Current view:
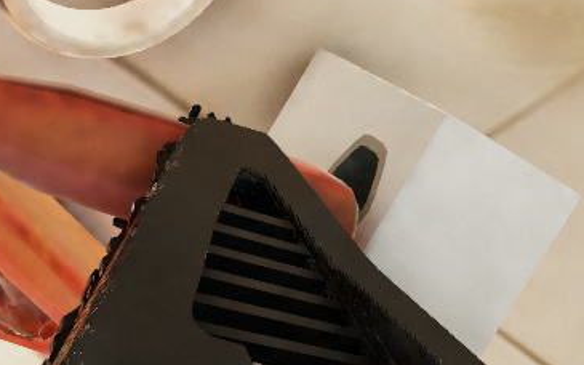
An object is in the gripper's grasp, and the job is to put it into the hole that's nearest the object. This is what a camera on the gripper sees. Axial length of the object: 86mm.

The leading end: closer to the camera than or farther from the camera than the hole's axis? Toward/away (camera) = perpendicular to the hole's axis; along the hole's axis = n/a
Closer
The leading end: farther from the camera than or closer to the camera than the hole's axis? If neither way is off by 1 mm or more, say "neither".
Closer
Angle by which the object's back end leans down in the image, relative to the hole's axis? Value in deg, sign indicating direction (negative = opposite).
+9
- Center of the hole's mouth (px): (345, 191)
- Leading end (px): (346, 228)
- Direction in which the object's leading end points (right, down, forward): [0.87, 0.31, 0.39]
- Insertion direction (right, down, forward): [0.81, 0.46, 0.37]
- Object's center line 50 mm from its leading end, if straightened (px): (108, 102)
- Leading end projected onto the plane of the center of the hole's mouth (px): (352, 231)
